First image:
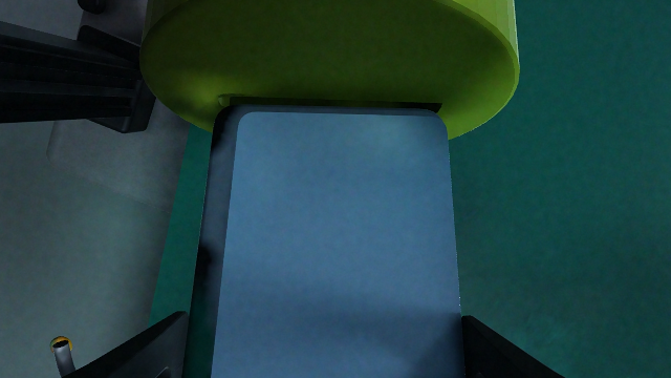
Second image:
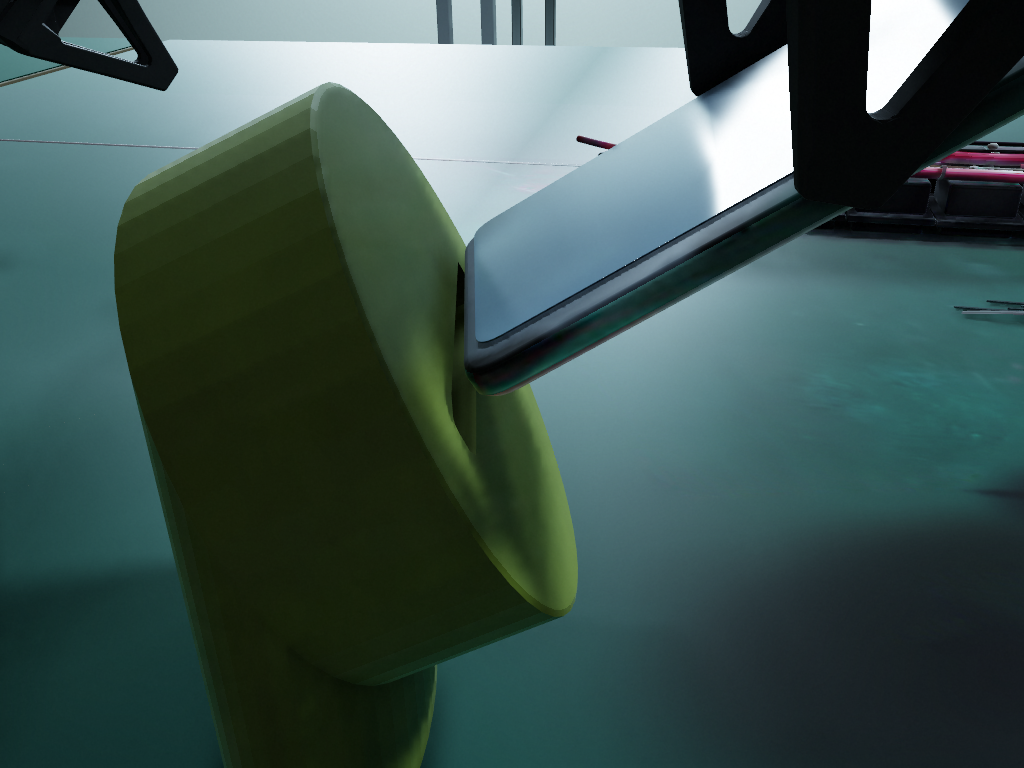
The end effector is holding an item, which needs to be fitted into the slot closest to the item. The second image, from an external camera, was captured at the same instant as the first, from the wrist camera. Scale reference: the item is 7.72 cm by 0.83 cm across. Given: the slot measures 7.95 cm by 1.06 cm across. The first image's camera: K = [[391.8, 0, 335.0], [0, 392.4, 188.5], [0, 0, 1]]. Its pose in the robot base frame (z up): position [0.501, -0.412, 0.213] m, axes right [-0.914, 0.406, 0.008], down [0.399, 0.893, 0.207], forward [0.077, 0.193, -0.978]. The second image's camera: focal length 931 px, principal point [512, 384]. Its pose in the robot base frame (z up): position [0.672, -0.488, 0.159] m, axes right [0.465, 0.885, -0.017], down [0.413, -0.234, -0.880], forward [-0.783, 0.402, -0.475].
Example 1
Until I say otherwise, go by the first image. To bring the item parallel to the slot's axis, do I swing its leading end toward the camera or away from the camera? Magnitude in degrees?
toward, 5°
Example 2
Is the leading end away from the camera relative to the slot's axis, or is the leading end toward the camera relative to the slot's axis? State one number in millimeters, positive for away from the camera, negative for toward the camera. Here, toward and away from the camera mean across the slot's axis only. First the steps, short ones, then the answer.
The first image: leading end at [330, 109], slot at [329, 105]
The second image: leading end at [469, 312], slot at [465, 345]
Let g be the gap along the axis, d the offset away from the first image's camera, and s the offset to the right in the first image
s ≈ 0.2 mm
In the first image it looks 1.1 mm out along the axis: 0.91 g + 0.42 d = 1.1
In the second image it looks -6.2 mm across the axis (down is positive): 0.92 d - 0.39 s = -6.2
Solving: g = 4.3 mm, d = -6.7 mm
Answer: -6.7
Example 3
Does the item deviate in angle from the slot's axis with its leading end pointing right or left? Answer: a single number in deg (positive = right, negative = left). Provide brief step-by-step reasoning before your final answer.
Leading end at [330, 109]
50 mm back along its center line: [326, 256]
If it were straight, that would be at [325, 257]
The difference has a component of 0.9 px right
At about 3.24 px/mm, that's 0.9 / 3.24 = 0.3 mm
Its tail end leans asin(0.3 / 50) = 0° that way
Answer: 0
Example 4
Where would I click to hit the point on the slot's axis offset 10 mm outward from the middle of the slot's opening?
[329, 132]
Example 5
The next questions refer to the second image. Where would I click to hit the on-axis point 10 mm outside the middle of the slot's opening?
[506, 327]
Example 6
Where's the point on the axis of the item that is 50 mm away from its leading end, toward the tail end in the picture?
[673, 196]
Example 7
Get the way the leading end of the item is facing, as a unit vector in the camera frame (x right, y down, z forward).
[-0.86, 0.47, 0.21]
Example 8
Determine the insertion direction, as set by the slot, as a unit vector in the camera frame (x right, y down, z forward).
[-0.90, 0.39, 0.18]
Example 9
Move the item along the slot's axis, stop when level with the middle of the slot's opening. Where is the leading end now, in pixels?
[452, 320]
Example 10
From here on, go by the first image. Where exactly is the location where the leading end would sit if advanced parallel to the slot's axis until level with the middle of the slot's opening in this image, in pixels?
[330, 97]
